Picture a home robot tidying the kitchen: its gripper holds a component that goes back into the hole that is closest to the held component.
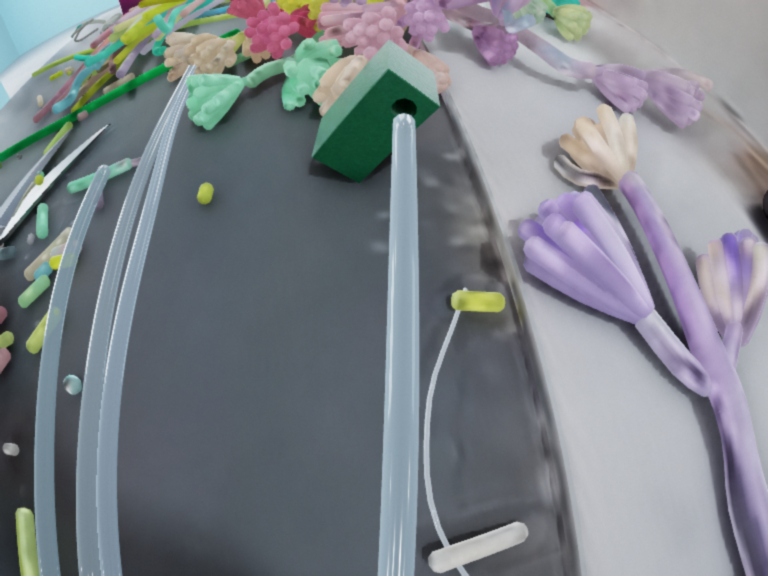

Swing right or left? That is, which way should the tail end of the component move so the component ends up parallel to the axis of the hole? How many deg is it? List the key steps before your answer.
Leading end at [403, 117]
50 mm back along its center line: [403, 256]
If it were straight, that would be at [407, 243]
The difference has a component of 3.8 px left
At about 4.5 px/mm, that's 3.8 / 4.5 = 0.8 mm
Its tail end leans asin(0.8 / 50) = 1° that way, so its leading end points right
Answer: Right, 1°
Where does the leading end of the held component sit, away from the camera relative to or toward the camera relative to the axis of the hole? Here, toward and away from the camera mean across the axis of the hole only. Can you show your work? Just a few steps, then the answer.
Leading end at [403, 117], hole at [404, 109]
Gap along the axis ≈ 3.8 mm
Pushed straight in, it lands at [403, 111]
Its miss has a component of 2.2 px away from the camera
Scale that way ≈ 2.65 px/mm
Offset = 2.2 / 2.65 = 0.8 mm
Answer: Away
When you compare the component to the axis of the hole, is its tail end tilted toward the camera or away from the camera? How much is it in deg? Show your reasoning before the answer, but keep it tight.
Leading end at [403, 117]
50 mm back along its center line: [403, 256]
If it were straight, that would be at [407, 243]
The difference has a component of 14.2 px away from the camera
At about 2.77 px/mm, that's 14.2 / 2.77 = 5.1 mm
Its tail end leans asin(5.1 / 50) = 6° that way, so its leading end points toward the camera
Answer: Away, 6°
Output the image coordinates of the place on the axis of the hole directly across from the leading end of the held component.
[404, 115]
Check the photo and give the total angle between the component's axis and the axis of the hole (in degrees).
6°
